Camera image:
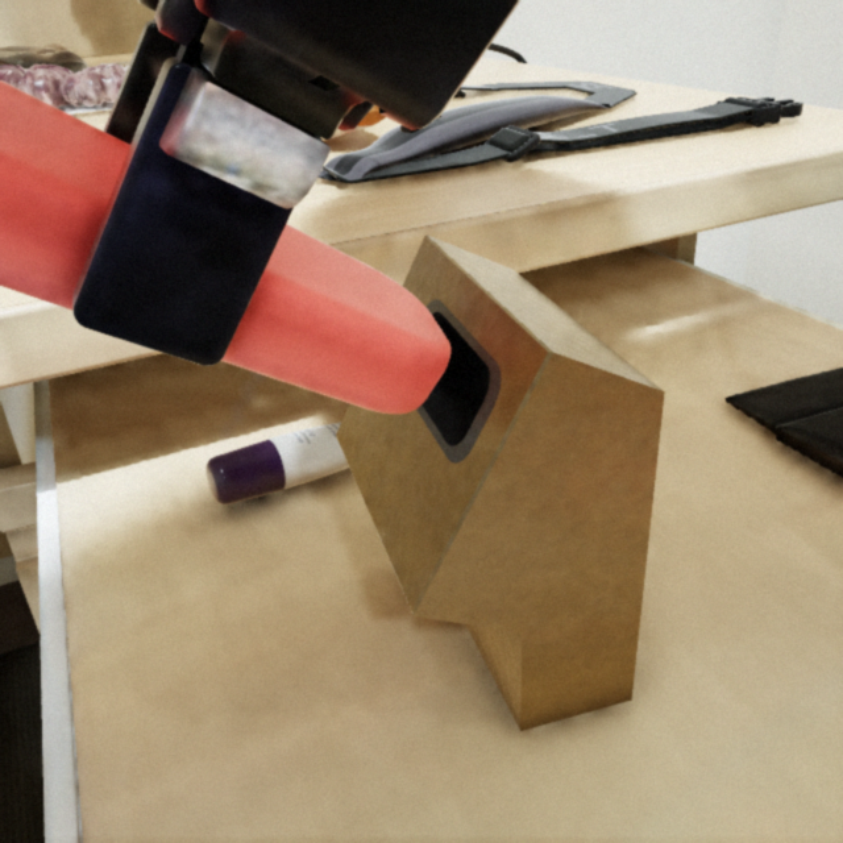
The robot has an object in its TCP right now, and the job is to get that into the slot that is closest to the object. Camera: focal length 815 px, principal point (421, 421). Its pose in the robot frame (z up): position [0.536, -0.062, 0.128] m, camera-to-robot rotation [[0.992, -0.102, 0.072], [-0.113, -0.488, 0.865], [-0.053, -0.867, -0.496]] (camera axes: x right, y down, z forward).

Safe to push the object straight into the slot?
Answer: No. Tilt the object's back end 4° toward the bottom of the picture and 5° away from the viewer, pivoting on its leading end. Roll it 6° anticlockwise, as seen from its back end. Move the object 2.0 mm toward the bottom of the picture and 3.9 mm away from the viewer. Then push it straight in.
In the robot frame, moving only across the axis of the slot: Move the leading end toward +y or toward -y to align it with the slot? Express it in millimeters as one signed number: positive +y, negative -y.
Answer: 2.8
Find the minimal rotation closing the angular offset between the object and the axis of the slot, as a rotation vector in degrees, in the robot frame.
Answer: [0, -6, -3]
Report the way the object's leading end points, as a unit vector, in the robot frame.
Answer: [0.80, 0.21, -0.56]
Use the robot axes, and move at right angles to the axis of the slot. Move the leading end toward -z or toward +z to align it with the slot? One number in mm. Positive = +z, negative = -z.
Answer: -2.7
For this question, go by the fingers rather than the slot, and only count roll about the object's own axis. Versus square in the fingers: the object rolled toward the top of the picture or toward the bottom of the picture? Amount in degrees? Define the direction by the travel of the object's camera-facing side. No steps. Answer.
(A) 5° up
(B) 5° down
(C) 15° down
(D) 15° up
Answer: B
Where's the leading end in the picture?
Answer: (426, 357)
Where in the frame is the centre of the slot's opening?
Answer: (443, 373)
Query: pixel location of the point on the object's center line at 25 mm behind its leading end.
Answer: (318, 312)
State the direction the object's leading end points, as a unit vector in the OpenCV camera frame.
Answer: [0.80, 0.30, 0.52]
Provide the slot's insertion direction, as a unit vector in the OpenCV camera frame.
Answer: [0.86, 0.24, 0.44]
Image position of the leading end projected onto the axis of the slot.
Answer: (415, 365)
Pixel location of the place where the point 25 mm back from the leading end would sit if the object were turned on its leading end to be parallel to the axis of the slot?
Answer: (311, 320)
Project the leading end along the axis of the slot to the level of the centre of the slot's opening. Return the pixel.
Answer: (454, 367)
